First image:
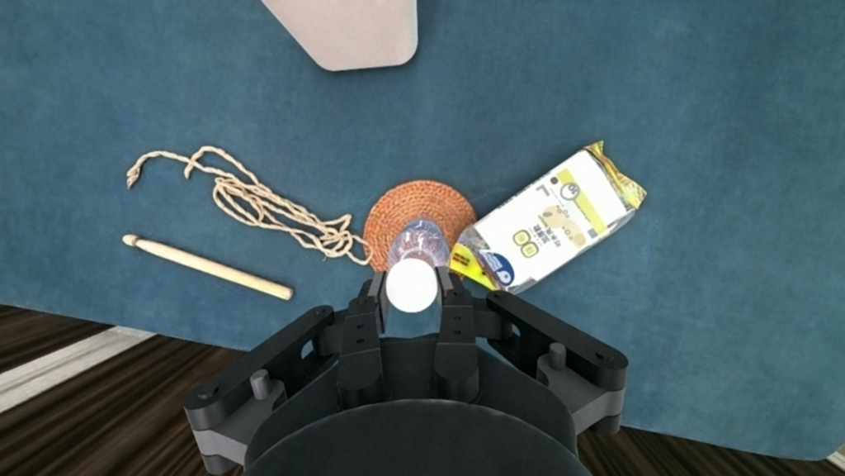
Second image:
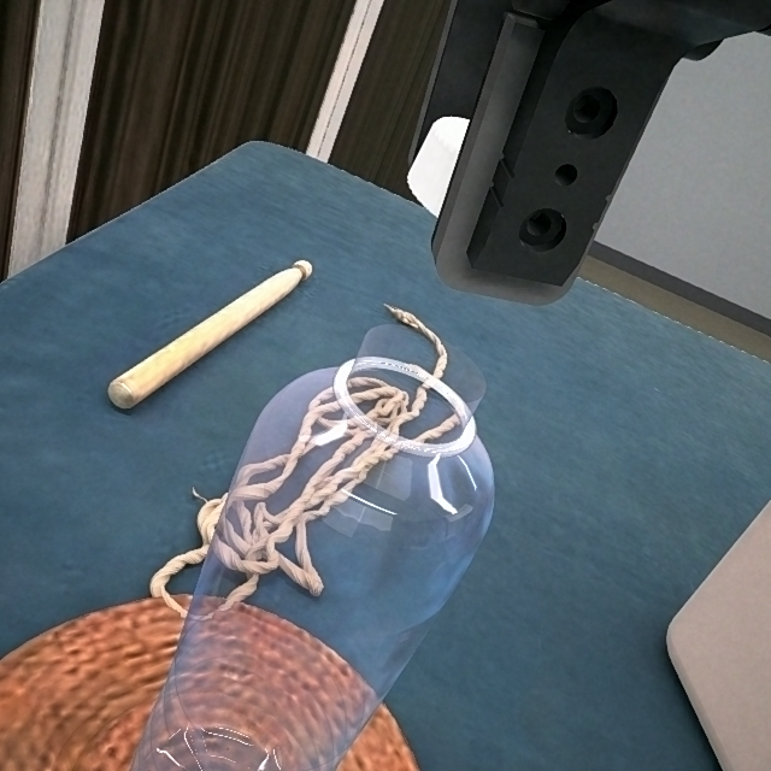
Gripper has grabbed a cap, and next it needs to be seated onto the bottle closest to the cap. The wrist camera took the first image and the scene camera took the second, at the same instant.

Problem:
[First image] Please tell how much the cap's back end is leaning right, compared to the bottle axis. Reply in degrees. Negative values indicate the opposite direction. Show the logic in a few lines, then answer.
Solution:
Leading end at [411, 282]
10 mm back along its center line: [411, 287]
If it were straight, that would be at [410, 287]
The difference has a component of 0.8 px right
At about 1.68 px/mm, that's 0.8 / 1.68 = 0.5 mm
Its back end leans asin(0.5 / 10) = 3° that way, so its leading end points left
So: 3

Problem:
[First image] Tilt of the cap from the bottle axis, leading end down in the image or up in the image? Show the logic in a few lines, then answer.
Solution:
Leading end at [411, 282]
10 mm back along its center line: [411, 287]
If it were straight, that would be at [410, 287]
The difference has a component of 0.6 px up in the image
At about 1.63 px/mm, that's 0.6 / 1.63 = 0.4 mm
Its back end leans asin(0.4 / 10) = 2° that way, so its leading end points down in the image
So: Down

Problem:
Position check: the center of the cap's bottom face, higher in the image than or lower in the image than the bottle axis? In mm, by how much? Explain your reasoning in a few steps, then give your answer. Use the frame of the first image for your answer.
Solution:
Leading end at [411, 282], bottle at [418, 266]
Gap along the axis ≈ 39.5 mm
Pushed straight on, it lands at [414, 267]
Its miss has a component of 0.9 px down in the image
Scale that way ≈ 1.27 px/mm
Offset = 0.9 / 1.27 = 0.7 mm
So: 0.7 mm lower
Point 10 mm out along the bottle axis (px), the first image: [417, 270]
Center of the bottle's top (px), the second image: [406, 401]
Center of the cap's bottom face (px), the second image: [488, 216]
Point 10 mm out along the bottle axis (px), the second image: [426, 360]
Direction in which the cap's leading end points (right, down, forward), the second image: [-0.40, 0.75, 0.53]
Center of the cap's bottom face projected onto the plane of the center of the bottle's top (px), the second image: [403, 392]
